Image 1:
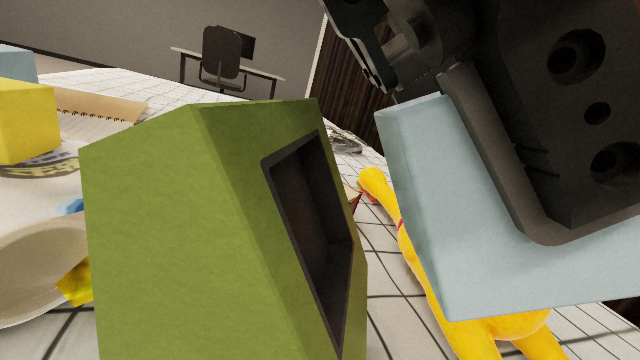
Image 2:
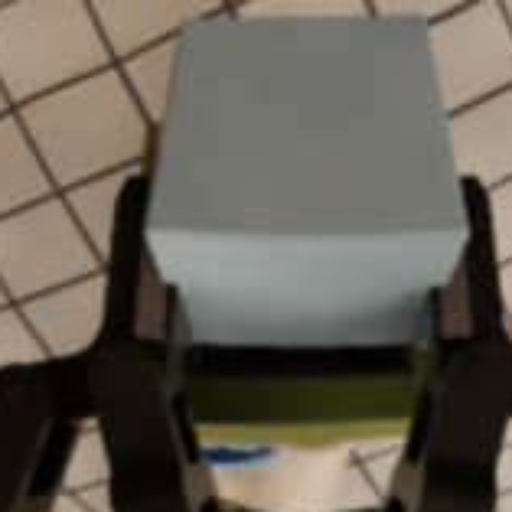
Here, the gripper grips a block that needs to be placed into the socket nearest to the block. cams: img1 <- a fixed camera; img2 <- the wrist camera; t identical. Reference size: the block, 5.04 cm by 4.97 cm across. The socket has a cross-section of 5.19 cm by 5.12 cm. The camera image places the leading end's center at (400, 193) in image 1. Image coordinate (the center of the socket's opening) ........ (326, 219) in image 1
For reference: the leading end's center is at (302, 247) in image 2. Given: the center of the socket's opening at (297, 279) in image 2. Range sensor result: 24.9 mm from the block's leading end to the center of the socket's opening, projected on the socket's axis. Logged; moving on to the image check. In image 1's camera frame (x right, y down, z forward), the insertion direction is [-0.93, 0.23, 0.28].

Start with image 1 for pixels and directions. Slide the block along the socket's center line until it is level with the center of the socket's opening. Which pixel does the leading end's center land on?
(323, 209)
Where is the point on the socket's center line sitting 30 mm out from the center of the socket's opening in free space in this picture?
(421, 200)
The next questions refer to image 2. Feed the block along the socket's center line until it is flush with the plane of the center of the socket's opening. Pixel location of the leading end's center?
(294, 290)
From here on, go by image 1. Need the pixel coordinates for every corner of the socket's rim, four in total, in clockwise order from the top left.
(268, 169), (317, 133), (352, 242), (339, 352)
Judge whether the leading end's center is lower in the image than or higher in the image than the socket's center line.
higher
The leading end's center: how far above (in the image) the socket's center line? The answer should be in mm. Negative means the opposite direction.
3.4
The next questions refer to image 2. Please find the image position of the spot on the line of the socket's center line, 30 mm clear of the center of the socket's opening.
(308, 224)
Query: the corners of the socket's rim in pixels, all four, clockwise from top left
(203, 196), (382, 198), (404, 366), (194, 368)
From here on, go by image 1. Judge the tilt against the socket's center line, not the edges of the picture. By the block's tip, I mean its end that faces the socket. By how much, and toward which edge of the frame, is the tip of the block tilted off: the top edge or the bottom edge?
2.7° toward the bottom edge
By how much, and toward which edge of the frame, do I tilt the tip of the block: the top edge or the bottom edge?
2.7° toward the top edge
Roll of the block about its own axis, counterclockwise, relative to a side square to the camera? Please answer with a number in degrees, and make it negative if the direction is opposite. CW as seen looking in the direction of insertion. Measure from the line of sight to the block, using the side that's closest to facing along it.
21.3
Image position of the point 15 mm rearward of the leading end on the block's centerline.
(453, 179)
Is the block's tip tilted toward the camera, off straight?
Yes.
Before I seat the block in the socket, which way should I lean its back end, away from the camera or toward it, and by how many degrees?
Toward the camera, by 3.9 degrees.
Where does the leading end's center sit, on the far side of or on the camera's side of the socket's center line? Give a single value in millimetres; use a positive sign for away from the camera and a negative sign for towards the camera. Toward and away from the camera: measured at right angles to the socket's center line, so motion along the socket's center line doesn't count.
-0.6
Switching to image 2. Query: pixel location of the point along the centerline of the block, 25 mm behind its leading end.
(303, 191)
